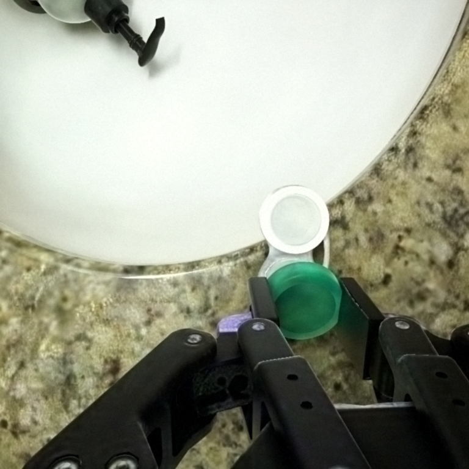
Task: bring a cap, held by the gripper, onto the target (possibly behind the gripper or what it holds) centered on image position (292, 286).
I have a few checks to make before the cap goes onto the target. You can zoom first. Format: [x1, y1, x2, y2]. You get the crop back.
[200, 200, 350, 350]
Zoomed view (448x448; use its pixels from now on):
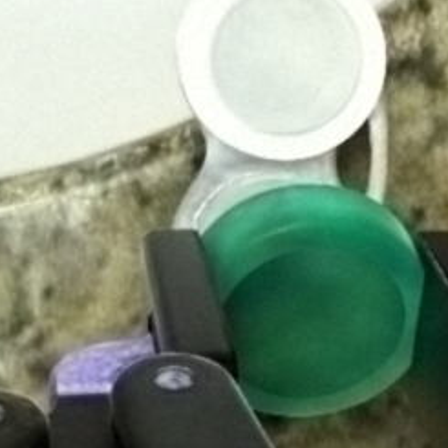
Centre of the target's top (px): x=276, y=258
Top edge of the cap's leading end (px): x=310, y=182
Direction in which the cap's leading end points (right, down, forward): [-0.04, -0.47, 0.88]
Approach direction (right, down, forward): [-0.03, -0.01, 1.00]
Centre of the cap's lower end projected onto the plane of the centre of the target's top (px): x=265, y=253
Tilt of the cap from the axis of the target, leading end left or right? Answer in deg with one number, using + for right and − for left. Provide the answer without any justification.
-1
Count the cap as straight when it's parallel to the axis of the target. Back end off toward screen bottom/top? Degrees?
Toward screen bottom, 28°
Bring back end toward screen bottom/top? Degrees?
Toward screen top, 28°
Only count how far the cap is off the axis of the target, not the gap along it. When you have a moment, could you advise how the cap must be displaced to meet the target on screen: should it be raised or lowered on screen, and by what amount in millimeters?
Lowered, 0.8 mm
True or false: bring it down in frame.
True
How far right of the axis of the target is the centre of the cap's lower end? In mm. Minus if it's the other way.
-1.7
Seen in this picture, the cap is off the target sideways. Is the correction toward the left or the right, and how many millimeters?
Toward the right, 1.7 mm
